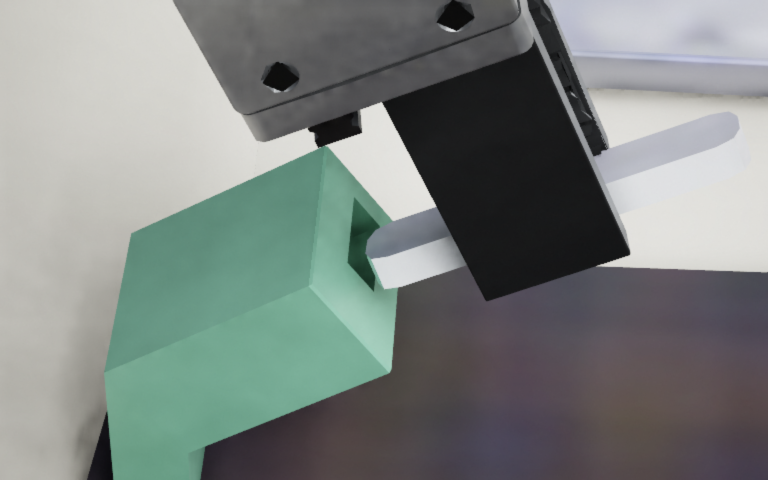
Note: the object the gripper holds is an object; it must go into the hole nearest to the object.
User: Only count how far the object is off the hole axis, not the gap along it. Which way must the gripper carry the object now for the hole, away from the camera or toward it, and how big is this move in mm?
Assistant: Away from the camera, 5.4 mm.

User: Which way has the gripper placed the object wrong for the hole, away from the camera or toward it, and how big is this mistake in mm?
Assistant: Toward the camera, 5.4 mm.

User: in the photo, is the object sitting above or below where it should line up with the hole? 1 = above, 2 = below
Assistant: 2

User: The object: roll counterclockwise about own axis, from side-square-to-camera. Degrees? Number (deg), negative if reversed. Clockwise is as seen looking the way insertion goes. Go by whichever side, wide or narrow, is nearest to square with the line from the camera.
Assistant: +23

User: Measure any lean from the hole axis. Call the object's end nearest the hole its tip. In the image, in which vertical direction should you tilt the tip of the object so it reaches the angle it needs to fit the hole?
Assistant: Down

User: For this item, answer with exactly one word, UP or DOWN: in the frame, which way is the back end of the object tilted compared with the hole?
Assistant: DOWN

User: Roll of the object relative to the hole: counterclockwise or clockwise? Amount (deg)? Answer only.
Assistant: 17° clockwise

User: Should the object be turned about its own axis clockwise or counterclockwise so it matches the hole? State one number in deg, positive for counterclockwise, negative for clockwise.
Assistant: +17

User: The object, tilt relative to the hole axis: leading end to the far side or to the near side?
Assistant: Near side

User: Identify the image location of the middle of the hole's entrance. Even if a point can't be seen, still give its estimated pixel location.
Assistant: [363, 244]

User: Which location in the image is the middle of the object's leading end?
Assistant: [372, 261]

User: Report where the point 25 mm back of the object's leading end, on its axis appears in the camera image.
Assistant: [493, 221]

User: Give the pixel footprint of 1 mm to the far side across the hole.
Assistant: 2.2

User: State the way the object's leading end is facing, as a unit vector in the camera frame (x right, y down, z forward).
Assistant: [-0.93, 0.31, 0.21]

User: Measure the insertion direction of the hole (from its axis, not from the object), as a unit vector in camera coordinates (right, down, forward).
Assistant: [-0.83, 0.36, 0.42]

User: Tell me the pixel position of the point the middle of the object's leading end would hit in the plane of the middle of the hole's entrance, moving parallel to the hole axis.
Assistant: [360, 266]
